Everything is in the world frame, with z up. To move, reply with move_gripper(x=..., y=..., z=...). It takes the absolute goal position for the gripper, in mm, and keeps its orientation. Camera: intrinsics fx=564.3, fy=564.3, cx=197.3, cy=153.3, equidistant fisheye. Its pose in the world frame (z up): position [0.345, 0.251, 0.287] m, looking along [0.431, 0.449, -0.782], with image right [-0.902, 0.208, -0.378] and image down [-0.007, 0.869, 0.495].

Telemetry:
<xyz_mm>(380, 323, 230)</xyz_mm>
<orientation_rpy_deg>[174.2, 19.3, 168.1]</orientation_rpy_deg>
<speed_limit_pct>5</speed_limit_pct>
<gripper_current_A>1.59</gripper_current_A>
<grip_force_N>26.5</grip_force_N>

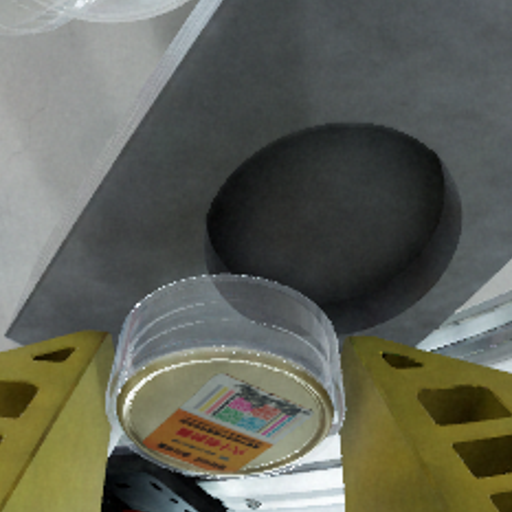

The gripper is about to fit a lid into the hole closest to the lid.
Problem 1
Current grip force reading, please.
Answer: 26.5 N
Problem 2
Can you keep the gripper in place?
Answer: move_gripper(x=380, y=323, z=230)
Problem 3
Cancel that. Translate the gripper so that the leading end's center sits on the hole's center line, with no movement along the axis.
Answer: move_gripper(x=360, y=304, z=223)
